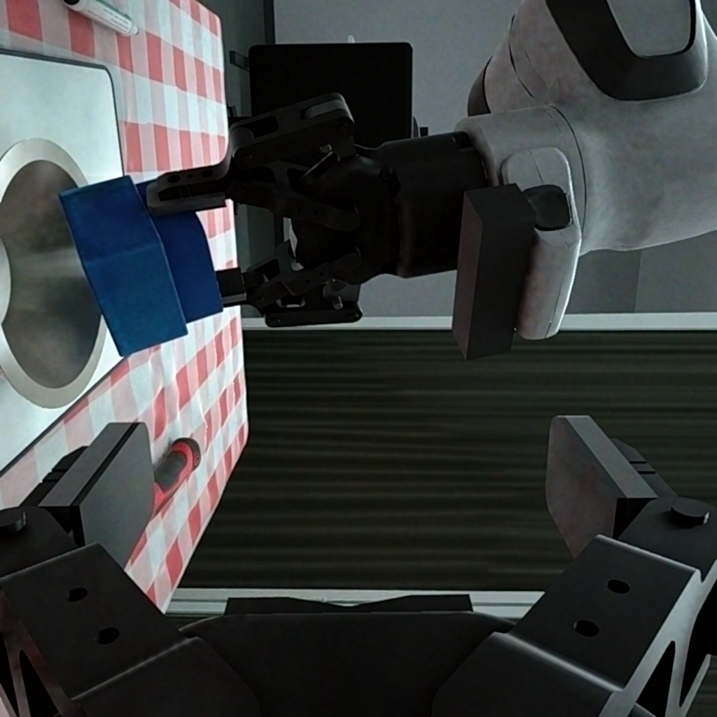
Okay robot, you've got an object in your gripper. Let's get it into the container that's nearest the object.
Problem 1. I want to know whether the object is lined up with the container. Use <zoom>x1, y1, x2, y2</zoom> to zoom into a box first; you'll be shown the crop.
<zoom>0, 100, 390, 490</zoom>
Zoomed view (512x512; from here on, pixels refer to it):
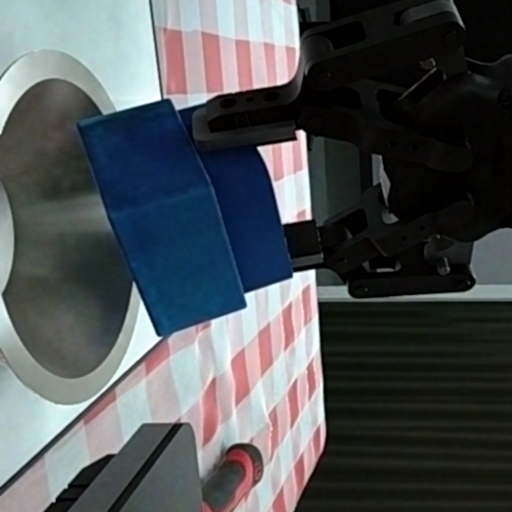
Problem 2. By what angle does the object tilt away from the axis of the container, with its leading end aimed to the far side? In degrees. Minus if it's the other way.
-22
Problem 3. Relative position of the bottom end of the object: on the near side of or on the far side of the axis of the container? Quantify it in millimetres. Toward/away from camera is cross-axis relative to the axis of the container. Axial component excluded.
near side, 1 mm
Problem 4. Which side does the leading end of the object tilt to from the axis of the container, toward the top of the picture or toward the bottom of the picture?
down
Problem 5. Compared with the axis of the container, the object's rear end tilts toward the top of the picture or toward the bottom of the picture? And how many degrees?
up, 18 deg
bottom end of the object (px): (116, 231)
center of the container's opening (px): (74, 231)
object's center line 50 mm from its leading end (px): (240, 194)
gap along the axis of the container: 17 mm
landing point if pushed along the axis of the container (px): (73, 232)
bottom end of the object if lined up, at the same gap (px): (117, 231)
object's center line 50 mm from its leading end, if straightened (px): (243, 231)
